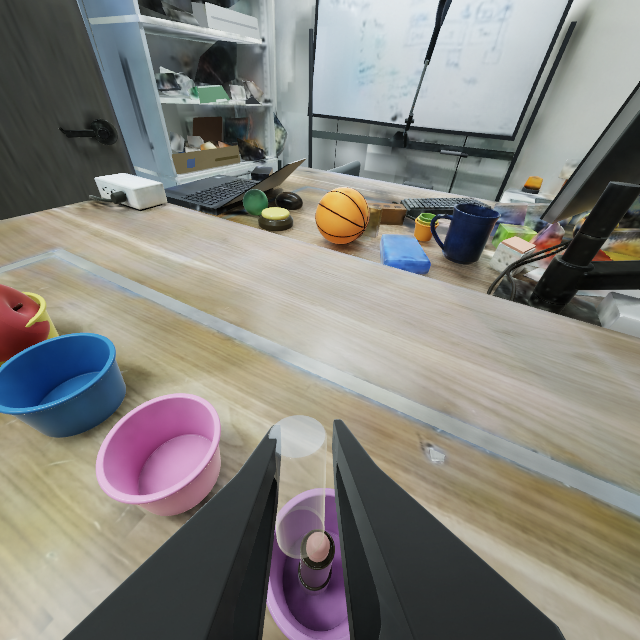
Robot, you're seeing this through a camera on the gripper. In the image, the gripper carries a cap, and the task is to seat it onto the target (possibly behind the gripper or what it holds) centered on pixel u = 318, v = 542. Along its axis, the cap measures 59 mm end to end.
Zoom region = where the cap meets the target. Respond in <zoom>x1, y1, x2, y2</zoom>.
<zoom>260, 470, 360, 570</zoom>
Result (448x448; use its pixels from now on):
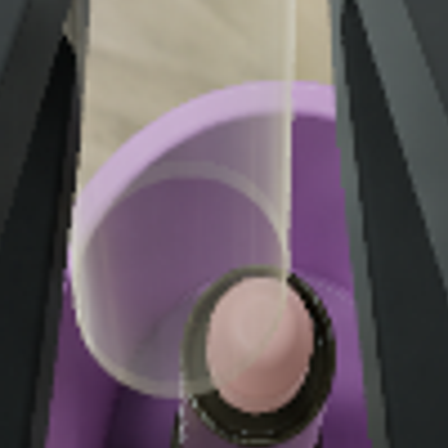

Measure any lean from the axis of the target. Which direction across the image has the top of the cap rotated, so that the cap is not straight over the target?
Left

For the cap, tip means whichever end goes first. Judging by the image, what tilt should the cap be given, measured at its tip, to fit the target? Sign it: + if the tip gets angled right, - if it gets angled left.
-2°

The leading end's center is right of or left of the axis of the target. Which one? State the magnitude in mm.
8 mm left

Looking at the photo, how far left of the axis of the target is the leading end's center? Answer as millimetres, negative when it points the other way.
8

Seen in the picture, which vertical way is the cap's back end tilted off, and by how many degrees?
Up, 13°

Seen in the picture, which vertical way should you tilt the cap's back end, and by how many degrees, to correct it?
Down, 13°

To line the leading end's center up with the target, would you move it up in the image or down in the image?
down
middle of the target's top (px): (262, 324)
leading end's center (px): (182, 279)
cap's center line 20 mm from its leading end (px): (181, 153)

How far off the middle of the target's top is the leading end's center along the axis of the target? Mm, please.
Can't tell exactly when looking along the axis: roughly 1 to 18 mm. A look from the side would settle it.
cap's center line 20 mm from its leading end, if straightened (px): (184, 209)
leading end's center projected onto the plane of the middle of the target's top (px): (181, 299)
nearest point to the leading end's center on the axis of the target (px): (265, 305)
